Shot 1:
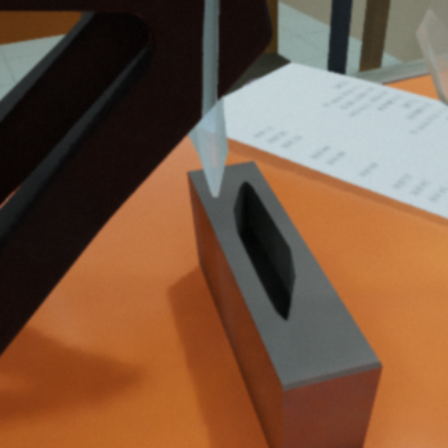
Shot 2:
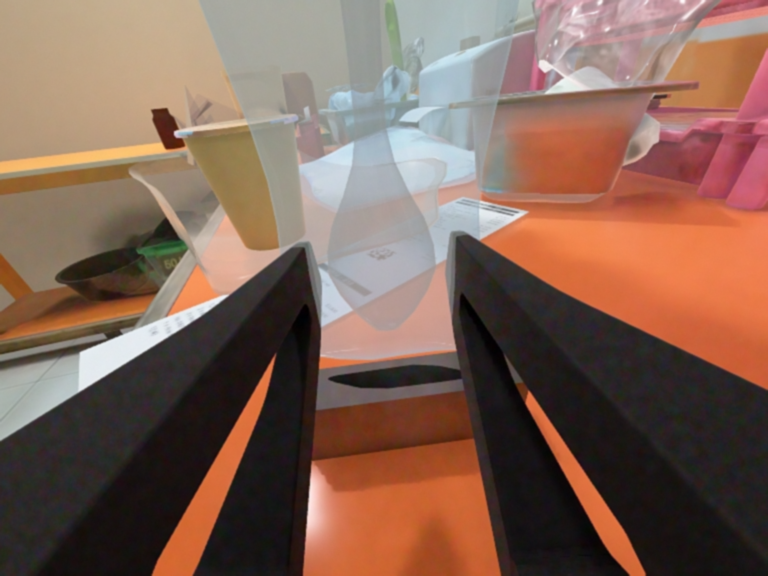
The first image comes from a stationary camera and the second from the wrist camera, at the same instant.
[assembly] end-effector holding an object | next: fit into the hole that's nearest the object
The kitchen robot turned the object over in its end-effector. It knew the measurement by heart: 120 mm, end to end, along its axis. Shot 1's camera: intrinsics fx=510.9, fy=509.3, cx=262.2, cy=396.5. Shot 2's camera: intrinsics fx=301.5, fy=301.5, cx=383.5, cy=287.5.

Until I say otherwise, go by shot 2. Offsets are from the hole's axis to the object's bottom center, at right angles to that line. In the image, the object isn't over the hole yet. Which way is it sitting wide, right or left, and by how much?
Left, 3.1 mm
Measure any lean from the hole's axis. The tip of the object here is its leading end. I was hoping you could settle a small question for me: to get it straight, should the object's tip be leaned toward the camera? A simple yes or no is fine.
No
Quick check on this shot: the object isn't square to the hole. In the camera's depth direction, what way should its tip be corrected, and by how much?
Away from the camera, 2.6°
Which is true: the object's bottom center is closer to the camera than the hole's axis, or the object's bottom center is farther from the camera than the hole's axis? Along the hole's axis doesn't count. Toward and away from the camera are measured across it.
Closer
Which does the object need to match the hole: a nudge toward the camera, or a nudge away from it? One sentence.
It needs a nudge away from the camera.
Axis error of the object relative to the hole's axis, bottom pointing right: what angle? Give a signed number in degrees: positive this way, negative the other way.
-1.2
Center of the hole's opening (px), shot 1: (263, 240)
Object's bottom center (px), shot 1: (198, 131)
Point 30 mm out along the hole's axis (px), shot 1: (260, 83)
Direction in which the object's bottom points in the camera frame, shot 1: [-0.03, 0.63, 0.77]
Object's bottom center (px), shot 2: (389, 353)
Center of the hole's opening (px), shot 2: (401, 376)
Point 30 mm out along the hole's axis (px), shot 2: (395, 305)
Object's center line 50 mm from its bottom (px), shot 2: (372, 154)
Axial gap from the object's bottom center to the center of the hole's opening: 22.3 mm
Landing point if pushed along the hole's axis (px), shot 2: (394, 404)
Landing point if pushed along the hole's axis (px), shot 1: (209, 240)
